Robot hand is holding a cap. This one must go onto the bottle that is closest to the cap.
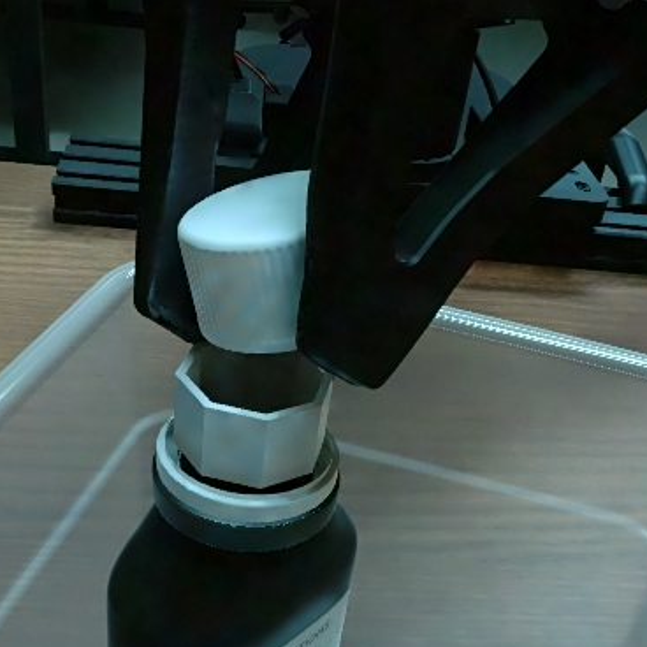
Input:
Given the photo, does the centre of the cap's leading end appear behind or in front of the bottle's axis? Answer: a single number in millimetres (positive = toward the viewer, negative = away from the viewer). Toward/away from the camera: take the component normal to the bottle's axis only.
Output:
-5.2
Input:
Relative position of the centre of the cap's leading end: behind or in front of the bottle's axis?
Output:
behind
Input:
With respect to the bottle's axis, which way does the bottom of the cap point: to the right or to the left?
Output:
right
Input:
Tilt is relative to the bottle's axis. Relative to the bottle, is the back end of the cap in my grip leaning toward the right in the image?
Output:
No
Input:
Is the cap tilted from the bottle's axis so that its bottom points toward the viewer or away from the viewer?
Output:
toward
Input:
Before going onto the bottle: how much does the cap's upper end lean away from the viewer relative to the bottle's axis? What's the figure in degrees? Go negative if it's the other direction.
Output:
4
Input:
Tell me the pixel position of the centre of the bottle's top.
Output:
(256, 373)
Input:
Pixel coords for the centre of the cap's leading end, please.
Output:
(296, 306)
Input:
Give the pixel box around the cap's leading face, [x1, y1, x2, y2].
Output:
[200, 265, 393, 354]
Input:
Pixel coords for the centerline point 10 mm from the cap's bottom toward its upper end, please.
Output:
(283, 243)
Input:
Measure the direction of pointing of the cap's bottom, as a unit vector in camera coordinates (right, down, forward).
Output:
[0.18, 0.80, 0.57]
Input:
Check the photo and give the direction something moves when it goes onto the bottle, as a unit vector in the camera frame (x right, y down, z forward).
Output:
[-0.11, 0.76, 0.63]
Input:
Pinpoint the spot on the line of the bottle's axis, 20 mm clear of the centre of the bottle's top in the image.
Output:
(267, 251)
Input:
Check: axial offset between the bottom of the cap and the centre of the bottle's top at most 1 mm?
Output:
no
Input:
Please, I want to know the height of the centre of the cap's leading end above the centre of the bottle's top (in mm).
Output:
9.3
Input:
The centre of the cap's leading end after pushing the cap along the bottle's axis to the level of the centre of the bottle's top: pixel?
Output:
(289, 359)
